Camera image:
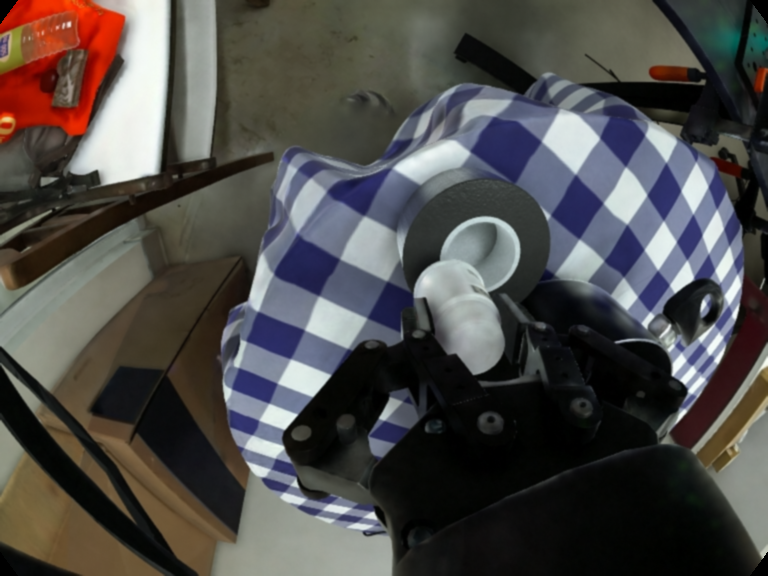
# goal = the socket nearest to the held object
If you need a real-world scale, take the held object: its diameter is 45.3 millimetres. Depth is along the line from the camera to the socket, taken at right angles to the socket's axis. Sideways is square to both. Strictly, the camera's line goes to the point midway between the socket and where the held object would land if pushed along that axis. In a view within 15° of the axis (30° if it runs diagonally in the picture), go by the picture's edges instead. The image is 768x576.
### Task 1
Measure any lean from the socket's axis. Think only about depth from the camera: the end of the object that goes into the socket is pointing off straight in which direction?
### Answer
Away from the camera
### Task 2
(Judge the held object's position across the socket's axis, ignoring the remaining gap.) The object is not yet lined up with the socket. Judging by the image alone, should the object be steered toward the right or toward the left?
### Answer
Toward the right
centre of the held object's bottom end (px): (449, 293)
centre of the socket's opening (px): (481, 257)
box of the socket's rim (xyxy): [445, 222, 515, 289]
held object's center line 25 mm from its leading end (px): (456, 309)
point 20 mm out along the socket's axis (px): (491, 271)
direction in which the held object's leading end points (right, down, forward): [0.02, -0.34, 0.94]
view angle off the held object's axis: 23 degrees
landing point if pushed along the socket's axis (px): (444, 281)
